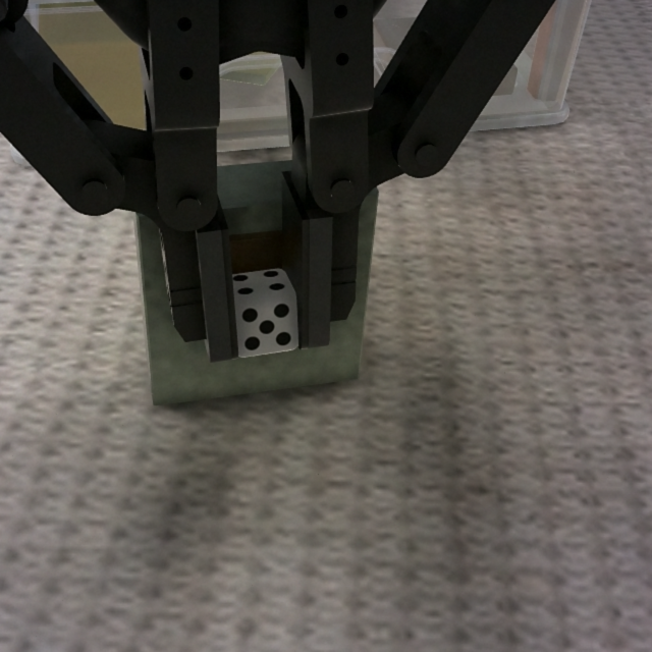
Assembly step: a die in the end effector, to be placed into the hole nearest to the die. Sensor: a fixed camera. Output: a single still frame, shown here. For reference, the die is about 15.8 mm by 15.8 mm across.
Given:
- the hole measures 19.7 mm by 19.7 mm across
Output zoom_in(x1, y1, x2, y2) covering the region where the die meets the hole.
zoom_in(170, 200, 350, 380)
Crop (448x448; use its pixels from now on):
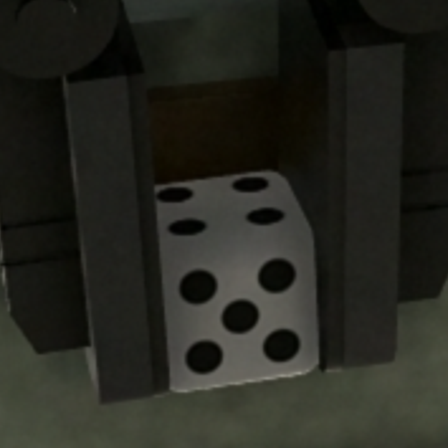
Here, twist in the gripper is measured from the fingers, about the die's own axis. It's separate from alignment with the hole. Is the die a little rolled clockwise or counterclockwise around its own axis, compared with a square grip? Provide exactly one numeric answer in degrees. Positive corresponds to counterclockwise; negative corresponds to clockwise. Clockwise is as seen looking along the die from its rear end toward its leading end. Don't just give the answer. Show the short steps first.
Across its leading end, its midline runs from (133, 255) to (287, 234)
Square in the fingers, that would run from (133, 255) to (287, 234)
So it's rolled about 0°
Answer: 0
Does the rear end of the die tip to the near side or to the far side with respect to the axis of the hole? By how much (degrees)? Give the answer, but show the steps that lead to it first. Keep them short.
Leading end at (211, 244)
10 mm back along its center line: (229, 289)
If it were straight, that would be at (230, 311)
The difference has a component of 19.1 px to the near side
At about 7.68 px/mm, that's 19.1 / 7.68 = 2.5 mm
Its rear end leans asin(2.5 / 10) = 14° that way, so its leading end points to the far side
Answer: Near side, 14°
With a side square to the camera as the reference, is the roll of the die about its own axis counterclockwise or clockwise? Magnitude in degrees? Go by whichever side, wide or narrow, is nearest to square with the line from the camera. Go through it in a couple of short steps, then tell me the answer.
Across its leading end, its midline runs from (133, 255) to (287, 234)
Square to the camera, that would run from (138, 274) to (283, 215)
So it's rolled about 16° clockwise
Answer: Clockwise, 16°
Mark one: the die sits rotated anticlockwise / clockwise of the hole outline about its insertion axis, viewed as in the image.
anticlockwise
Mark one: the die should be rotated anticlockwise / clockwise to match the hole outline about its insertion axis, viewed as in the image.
clockwise
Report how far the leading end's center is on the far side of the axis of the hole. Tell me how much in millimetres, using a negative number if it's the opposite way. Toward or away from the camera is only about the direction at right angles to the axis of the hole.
4.2
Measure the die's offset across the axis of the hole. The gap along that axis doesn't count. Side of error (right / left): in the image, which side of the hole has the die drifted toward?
Left
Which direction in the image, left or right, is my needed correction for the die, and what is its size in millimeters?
Right, 1.1 mm
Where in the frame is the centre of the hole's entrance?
(203, 177)
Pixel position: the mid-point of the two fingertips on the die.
(226, 270)
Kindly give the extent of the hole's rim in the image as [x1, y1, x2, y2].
[102, 87, 303, 263]
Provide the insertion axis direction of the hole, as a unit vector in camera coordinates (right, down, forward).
[-0.23, -0.66, 0.72]
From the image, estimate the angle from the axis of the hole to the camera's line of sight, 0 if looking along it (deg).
40°
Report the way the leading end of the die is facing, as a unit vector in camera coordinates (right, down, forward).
[-0.23, -0.45, 0.86]
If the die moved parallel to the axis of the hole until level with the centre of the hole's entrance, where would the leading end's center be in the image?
(201, 210)
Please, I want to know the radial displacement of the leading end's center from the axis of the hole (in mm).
4.3 mm
